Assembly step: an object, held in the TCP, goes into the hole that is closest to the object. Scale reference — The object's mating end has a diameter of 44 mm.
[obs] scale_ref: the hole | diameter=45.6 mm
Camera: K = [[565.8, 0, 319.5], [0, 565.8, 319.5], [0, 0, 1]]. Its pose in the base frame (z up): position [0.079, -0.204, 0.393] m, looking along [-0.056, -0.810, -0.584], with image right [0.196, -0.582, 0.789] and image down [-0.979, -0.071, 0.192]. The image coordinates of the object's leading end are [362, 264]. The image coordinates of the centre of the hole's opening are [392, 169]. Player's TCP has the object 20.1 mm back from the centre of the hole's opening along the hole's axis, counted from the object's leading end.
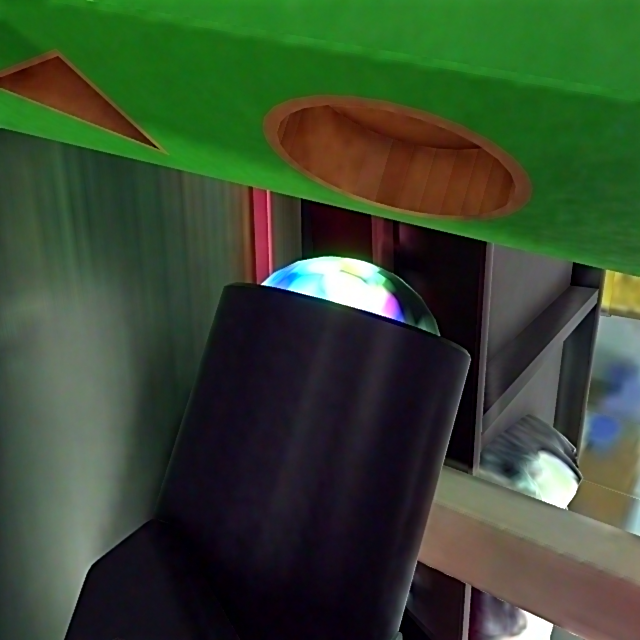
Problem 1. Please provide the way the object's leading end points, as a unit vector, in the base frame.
[0.99, -0.17, -0.01]
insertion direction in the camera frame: [0.29, -0.95, 0.08]
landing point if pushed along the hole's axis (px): [394, 157]
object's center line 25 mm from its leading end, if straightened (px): [322, 401]
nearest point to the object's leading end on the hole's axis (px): [362, 270]
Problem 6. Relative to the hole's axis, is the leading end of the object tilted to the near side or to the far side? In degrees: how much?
far side, 1°
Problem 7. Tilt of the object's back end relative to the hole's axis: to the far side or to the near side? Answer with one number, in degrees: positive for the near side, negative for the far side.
1
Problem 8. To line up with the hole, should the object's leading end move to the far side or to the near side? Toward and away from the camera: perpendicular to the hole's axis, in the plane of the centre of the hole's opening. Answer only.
far side
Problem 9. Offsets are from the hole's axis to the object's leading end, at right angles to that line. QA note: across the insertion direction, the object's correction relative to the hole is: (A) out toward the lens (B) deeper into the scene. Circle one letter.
B
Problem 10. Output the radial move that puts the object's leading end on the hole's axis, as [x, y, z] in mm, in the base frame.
[-0.8, -4.8, -2.9]
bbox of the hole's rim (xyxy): [277, 105, 514, 215]
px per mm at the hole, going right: 5.3
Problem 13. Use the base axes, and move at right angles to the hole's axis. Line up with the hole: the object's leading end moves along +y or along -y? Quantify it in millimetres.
-y, 5 mm
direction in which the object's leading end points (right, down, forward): [0.28, -0.96, 0.09]
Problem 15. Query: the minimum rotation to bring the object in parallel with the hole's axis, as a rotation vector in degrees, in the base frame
[0, -1, 1]
